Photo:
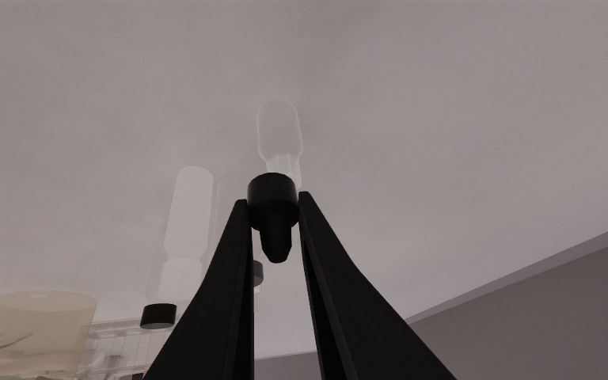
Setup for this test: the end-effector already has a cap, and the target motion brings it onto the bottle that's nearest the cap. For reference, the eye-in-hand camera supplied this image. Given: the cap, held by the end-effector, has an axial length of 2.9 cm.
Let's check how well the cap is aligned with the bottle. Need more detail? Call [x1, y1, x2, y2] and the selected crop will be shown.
[200, 140, 340, 280]
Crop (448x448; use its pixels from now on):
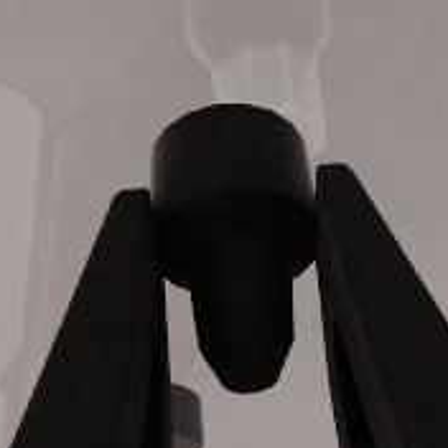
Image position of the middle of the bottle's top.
[271, 140]
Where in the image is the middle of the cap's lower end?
[229, 161]
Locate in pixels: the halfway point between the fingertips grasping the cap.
[235, 209]
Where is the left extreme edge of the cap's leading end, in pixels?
[150, 168]
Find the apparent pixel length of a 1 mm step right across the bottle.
8.1
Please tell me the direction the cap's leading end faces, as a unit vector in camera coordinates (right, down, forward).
[-0.14, -0.70, 0.70]
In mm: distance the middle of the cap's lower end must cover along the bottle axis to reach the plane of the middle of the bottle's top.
4 mm
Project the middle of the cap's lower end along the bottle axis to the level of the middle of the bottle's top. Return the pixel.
[227, 132]
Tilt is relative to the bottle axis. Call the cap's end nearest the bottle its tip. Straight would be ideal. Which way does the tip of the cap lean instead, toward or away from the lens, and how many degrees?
Away from the lens, 9°
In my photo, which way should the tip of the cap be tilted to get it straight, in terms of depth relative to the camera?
Toward the camera
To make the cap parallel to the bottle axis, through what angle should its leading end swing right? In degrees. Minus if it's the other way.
0
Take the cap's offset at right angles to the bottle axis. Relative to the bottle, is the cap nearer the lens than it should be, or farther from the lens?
Nearer
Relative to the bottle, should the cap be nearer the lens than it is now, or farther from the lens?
Farther
